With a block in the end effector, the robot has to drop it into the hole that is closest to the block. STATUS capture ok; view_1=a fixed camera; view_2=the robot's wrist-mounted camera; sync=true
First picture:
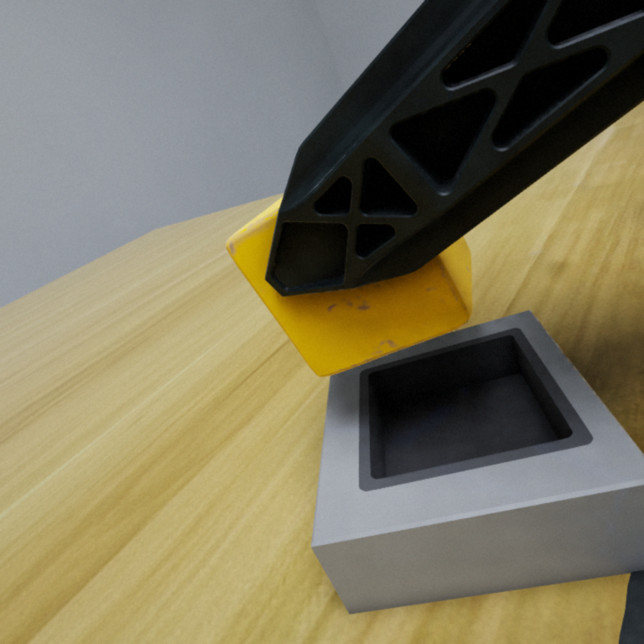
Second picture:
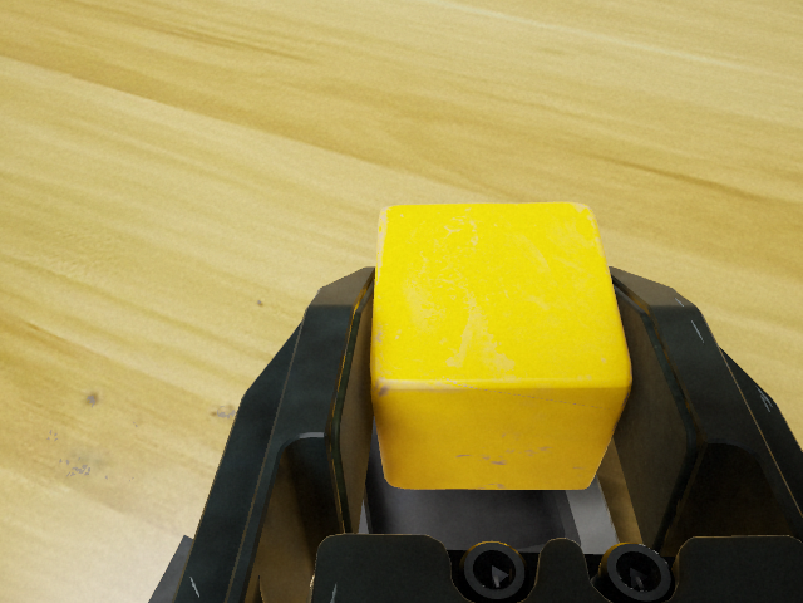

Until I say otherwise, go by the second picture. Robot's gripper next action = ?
Swing the block's top 11° down in the image, pivoting on its leading end. Turn it 11° counterclockwise, as seen from its top. Shift the block 7 mm left and 7 mm down in the image. Then guide it straight in.
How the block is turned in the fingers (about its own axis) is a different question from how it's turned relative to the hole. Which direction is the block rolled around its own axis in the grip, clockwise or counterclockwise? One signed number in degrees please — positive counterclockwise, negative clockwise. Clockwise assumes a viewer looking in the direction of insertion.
1
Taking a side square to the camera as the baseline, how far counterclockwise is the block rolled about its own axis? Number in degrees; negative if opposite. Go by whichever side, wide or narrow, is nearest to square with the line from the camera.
8
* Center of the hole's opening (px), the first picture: x=450, y=398
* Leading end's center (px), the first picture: x=399, y=314
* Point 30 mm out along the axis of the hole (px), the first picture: x=418, y=300
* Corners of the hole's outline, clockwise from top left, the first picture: x=368, y=373, x=511, y=334, x=575, y=436, x=370, y=480
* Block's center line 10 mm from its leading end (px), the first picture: x=381, y=283
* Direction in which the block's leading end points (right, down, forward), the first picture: [0.53, 0.79, 0.30]
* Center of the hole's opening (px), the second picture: x=450, y=463
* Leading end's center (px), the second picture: x=480, y=402
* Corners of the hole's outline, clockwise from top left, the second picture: x=346, y=395, x=514, y=361, x=567, y=539, x=375, y=579
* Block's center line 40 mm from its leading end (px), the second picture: x=492, y=282
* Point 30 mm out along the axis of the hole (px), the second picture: x=451, y=427
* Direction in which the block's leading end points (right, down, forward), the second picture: [0.05, 0.63, 0.78]
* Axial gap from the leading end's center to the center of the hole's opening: 24 mm
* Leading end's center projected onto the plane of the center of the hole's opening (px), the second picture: x=476, y=433
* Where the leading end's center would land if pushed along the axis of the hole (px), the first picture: x=424, y=386
